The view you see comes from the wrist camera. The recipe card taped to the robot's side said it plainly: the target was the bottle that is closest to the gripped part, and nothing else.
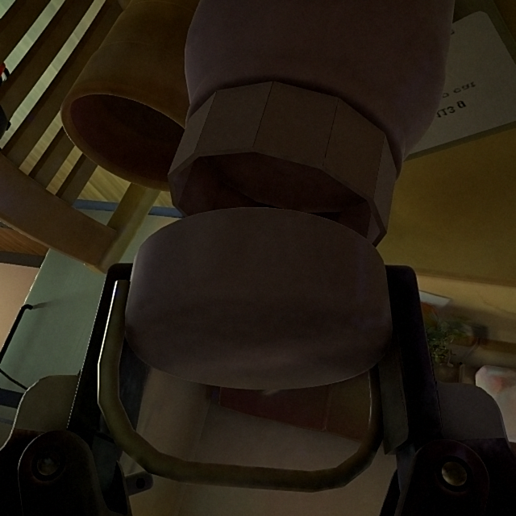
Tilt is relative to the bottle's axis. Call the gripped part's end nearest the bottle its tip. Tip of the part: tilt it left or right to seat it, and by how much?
Right by 12°
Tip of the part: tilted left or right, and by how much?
Left by 12°
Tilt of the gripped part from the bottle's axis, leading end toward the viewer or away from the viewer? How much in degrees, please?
8 degrees away
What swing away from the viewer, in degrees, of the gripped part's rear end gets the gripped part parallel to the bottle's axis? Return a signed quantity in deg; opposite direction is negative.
8
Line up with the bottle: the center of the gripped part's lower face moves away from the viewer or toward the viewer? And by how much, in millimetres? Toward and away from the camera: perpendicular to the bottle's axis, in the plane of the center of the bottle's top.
6.7 mm toward
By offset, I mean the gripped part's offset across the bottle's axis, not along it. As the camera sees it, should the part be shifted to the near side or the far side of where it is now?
the near side
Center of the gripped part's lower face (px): [259, 279]
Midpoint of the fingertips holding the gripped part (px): [261, 268]
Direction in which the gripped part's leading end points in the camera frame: [0.03, -0.86, 0.51]
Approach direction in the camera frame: [0.24, -0.89, 0.39]
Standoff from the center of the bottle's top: 13.7 mm
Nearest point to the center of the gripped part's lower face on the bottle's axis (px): [259, 269]
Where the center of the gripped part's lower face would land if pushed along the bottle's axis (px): [272, 230]
